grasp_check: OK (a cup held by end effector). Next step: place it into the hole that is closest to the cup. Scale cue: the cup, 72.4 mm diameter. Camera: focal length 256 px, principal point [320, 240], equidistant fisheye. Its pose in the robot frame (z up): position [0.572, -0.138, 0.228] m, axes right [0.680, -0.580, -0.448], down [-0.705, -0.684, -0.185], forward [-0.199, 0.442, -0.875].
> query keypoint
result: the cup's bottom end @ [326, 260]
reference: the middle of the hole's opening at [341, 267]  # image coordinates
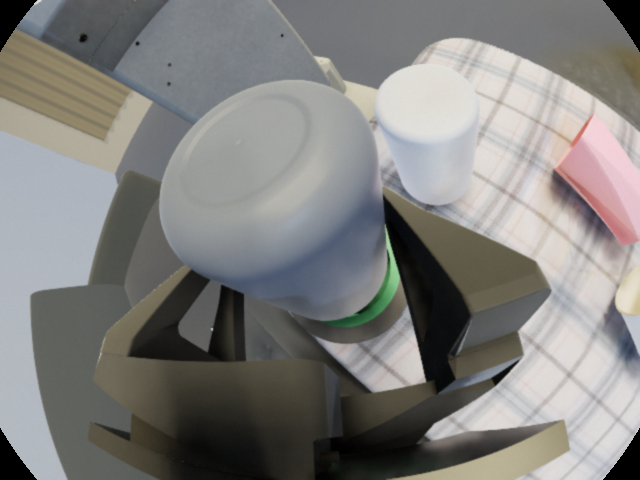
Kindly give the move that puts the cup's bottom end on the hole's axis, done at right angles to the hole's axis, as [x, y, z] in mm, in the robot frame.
[-5.3, 4.1, 0.0]

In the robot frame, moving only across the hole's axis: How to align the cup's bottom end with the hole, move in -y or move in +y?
+y

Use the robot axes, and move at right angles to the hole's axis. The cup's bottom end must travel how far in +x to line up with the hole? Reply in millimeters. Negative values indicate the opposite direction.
-5

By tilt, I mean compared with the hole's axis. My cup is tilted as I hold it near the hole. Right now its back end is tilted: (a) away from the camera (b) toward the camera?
b

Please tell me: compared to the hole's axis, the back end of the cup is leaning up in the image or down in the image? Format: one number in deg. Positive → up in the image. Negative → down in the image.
13

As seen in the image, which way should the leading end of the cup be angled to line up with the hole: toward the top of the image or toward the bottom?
top

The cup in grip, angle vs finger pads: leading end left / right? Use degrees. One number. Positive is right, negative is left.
1

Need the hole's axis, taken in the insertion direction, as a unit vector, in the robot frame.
[0.00, 0.00, -1.00]

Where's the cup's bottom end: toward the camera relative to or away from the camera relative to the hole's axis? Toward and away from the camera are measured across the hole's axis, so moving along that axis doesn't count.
toward

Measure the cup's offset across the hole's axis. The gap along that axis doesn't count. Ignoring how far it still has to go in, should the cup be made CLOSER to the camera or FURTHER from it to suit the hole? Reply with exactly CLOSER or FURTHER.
FURTHER
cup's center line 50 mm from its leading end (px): [301, 226]
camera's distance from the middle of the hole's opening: 19.4 cm
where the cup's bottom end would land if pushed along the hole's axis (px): [349, 266]
